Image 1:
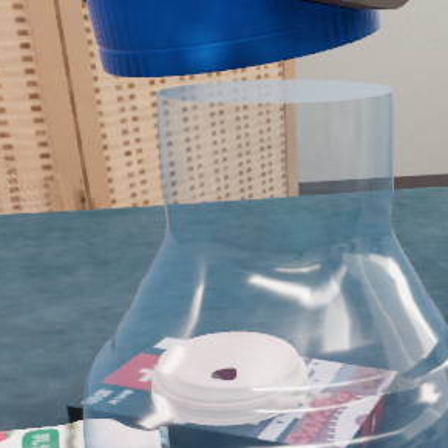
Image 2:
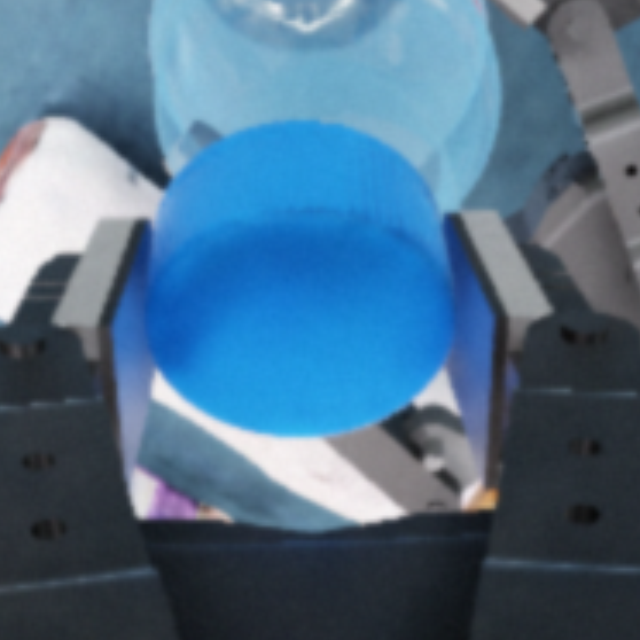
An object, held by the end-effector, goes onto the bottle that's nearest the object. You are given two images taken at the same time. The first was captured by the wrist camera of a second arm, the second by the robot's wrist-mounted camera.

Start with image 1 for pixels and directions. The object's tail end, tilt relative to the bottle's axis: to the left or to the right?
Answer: left
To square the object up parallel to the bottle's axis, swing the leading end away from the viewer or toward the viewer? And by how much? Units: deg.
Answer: toward, 5°
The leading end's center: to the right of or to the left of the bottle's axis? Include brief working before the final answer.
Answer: Leading end at (242, 45), bottle at (275, 88)
Gap along the axis ≈ 5.6 mm
Pushed straight on, it lands at (244, 85)
Its miss has a component of 30.8 px to the left
Scale that way ≈ 6.87 px/mm
Offset = 30.8 / 6.87 = 4.5 mm
Answer: left
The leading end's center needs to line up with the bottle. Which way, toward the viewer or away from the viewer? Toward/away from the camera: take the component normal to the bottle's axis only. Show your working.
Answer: Image 1: leading end at (242, 45), bottle at (275, 88)
Image 2: leading end at (297, 241), bottle at (346, 222)
Let g be the gap along the axis, d the offset away from image 1's camera, and s the offset to the right in image 1
s ≈ -4.5 mm
In image 1 it looks 6.2 mm out along the axis: 0.99 g + 0.1 d = 6.2
In image 2 it looks 1.7 mm out along the axis: 0.47 g - 0.65 d - 0.6 s = 1.7
Solving: g = 5.7 mm, d = 5.7 mm
Answer: toward
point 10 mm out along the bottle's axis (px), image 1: (272, 13)
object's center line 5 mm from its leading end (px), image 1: (236, 9)
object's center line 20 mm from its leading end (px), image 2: (300, 337)
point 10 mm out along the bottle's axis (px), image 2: (351, 256)
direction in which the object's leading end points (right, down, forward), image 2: [-0.04, -0.47, 0.88]
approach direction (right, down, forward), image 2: [-0.05, -0.33, 0.94]
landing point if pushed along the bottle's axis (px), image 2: (296, 222)
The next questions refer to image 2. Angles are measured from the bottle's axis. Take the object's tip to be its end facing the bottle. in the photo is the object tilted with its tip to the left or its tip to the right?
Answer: right
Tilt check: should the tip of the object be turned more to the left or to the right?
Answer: left
